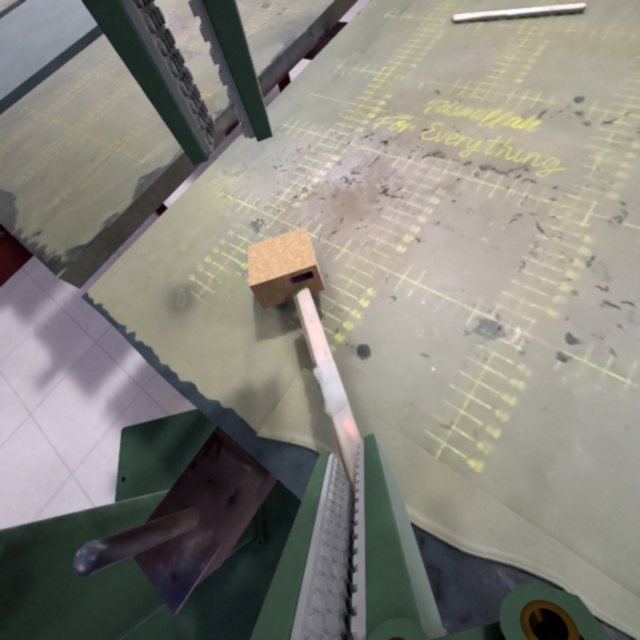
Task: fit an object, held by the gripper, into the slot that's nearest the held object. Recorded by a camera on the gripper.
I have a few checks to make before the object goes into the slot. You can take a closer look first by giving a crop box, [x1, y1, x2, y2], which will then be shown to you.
[240, 250, 340, 350]
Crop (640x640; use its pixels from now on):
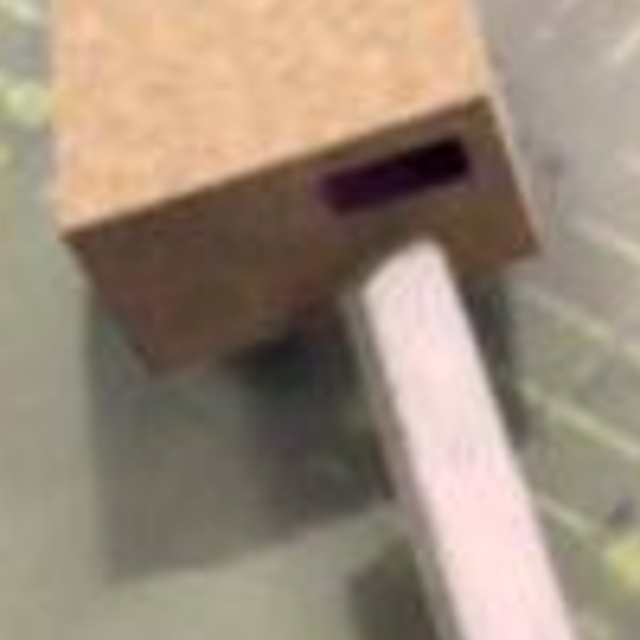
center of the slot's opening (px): [396, 176]
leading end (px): [385, 254]
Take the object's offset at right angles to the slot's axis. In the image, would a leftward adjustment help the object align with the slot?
No
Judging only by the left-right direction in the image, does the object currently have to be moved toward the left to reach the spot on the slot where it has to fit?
No
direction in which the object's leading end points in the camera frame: [-0.27, -0.77, 0.58]
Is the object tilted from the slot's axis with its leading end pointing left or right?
left
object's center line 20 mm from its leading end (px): [435, 410]
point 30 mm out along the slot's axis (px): [443, 402]
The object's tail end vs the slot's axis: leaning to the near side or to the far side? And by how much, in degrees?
far side, 4 degrees
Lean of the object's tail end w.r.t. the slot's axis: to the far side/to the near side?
far side
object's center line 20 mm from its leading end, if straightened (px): [414, 404]
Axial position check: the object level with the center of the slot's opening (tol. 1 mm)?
no
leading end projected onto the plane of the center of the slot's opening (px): [378, 219]
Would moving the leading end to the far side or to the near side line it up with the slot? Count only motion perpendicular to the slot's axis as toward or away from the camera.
near side
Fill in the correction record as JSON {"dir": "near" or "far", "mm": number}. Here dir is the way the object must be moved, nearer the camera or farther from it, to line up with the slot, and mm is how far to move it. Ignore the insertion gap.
{"dir": "near", "mm": 5}
